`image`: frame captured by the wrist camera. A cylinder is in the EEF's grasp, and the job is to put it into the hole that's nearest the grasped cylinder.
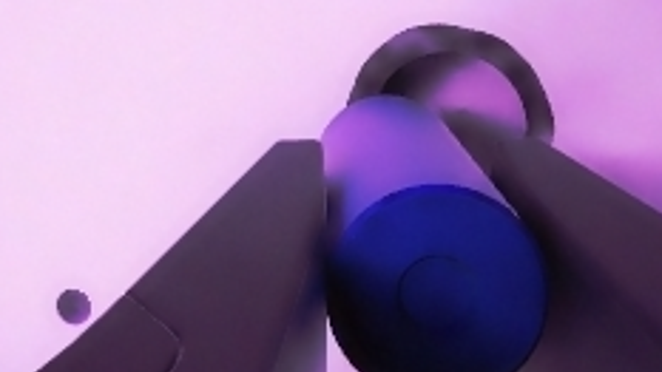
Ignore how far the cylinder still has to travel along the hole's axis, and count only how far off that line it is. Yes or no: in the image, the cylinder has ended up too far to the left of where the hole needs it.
Yes
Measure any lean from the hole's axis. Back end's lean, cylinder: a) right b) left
a
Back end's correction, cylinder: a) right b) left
b
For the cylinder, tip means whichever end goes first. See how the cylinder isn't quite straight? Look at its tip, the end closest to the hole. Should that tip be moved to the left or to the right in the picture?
Right
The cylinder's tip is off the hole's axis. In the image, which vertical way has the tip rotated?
Down
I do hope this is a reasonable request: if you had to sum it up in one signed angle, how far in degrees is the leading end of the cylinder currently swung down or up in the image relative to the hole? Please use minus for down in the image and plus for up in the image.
-4°
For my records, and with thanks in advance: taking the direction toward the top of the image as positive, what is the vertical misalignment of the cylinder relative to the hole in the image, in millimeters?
-4.2 mm
